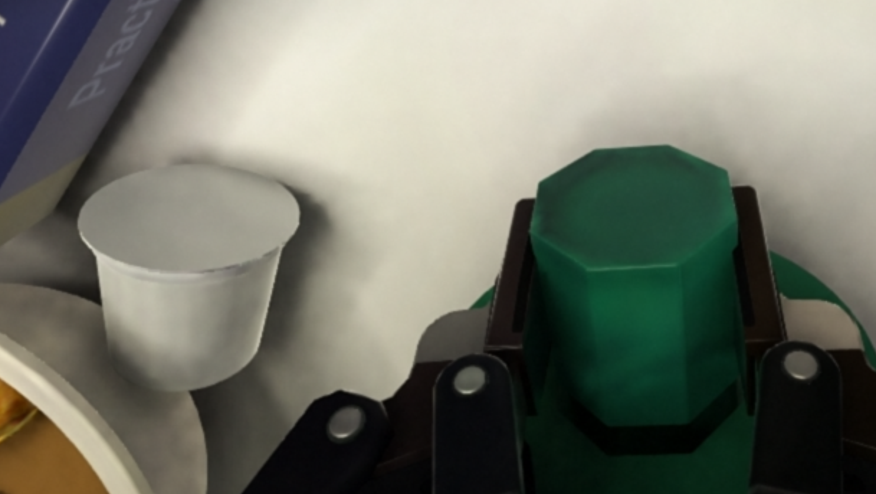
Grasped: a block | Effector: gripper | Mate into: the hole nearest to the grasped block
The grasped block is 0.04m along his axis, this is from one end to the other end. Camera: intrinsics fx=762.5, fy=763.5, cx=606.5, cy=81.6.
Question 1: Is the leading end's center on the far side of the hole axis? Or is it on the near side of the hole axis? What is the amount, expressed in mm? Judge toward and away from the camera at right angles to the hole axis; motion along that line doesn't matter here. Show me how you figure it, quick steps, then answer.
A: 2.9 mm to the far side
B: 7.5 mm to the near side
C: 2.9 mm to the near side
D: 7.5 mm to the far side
Leading end at (646,351), hole at (647,372)
Gap along the axis ≈ 3.0 mm
Pushed straight in, it lands at (647,361)
Its miss has a component of 11.2 px to the far side
Scale that way ≈ 3.8 px/mm
Offset = 11.2 / 3.8 = 2.9 mm
Answer: A

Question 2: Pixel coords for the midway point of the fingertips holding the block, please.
(638,223)

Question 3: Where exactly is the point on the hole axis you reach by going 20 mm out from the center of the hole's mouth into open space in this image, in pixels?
(638,300)

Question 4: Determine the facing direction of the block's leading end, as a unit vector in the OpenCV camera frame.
[0.10, 0.89, 0.45]

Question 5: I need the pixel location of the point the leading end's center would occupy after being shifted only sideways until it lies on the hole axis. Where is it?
(645,362)

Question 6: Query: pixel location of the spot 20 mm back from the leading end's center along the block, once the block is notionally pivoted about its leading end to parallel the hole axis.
(638,278)
